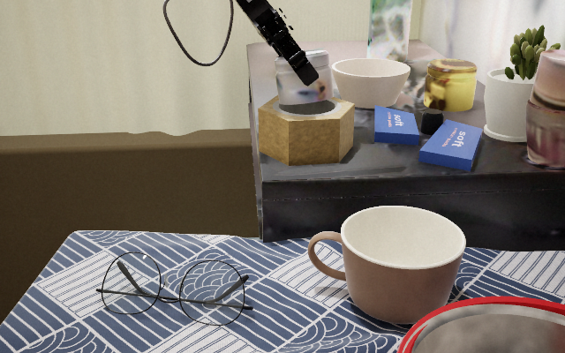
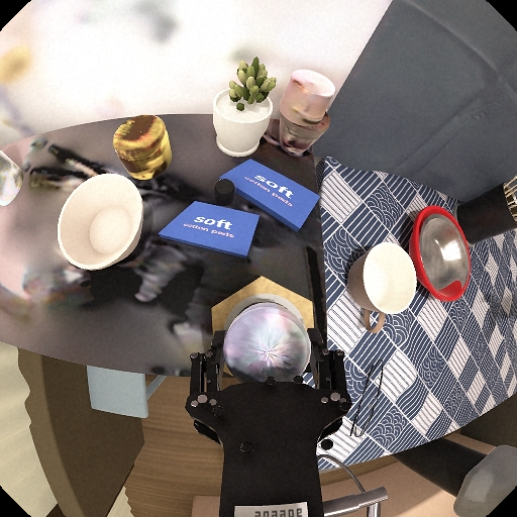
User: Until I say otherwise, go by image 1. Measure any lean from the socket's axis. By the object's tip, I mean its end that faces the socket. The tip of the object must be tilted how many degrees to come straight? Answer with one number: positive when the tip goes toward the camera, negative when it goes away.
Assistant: -9.5°
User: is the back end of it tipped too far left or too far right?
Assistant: left
